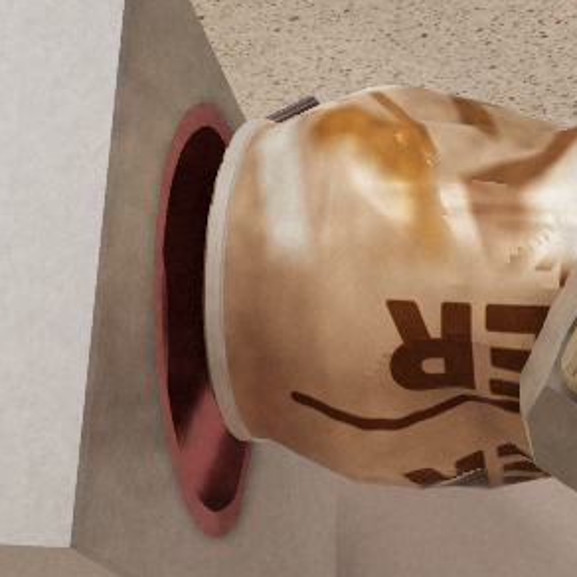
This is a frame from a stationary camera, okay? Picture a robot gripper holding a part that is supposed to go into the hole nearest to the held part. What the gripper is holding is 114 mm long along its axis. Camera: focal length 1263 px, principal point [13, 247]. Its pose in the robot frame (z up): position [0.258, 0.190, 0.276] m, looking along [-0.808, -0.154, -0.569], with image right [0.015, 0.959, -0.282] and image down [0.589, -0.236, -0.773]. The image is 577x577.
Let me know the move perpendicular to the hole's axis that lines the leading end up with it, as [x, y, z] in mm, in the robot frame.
[7.4, -2.4, -1.3]
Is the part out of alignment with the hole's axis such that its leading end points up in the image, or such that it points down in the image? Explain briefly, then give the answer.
Leading end at [251, 279]
30 mm back along its center line: [433, 286]
If it were straight, that would be at [434, 273]
The difference has a component of 13.0 px down in the image
At about 6.19 px/mm, that's 13.0 / 6.19 = 2.1 mm
Its tail end leans asin(2.1 / 30) = 4° that way, so its leading end points up in the image
Final answer: up
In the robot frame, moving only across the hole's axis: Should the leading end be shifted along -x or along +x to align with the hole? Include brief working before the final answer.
Move down in the image ≈ 6.1 mm, along [0.63, -0.20, -0.75]
Move farther from the camera ≈ -5.0 mm, along [-0.72, 0.23, -0.66]
x: 6.1 × 0.63 + -5.0 × -0.72 = 7.4 mm
Final answer: +x
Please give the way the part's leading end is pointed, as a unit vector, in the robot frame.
[-0.39, -0.92, 0.02]
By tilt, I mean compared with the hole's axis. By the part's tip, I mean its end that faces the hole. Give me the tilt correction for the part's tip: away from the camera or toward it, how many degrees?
Toward the camera, 3°
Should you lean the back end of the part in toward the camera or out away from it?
away
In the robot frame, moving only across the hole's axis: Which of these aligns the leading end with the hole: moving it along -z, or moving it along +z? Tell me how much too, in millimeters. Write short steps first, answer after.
Move down in the image ≈ 6.1 mm, along [0.63, -0.20, -0.75]
Move farther from the camera ≈ -5.0 mm, along [-0.72, 0.23, -0.66]
z: 6.1 × -0.75 + -5.0 × -0.66 = -1.3 mm
Final answer: 1.3 mm -z
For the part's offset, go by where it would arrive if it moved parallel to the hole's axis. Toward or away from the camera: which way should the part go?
Toward the camera
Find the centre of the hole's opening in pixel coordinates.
[216, 316]
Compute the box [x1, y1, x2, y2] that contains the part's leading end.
[201, 119, 290, 440]
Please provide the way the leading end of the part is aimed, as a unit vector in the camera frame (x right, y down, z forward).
[-0.90, -0.02, 0.44]
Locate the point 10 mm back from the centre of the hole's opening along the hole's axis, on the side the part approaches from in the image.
[275, 315]
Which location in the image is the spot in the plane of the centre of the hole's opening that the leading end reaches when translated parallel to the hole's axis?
[222, 280]
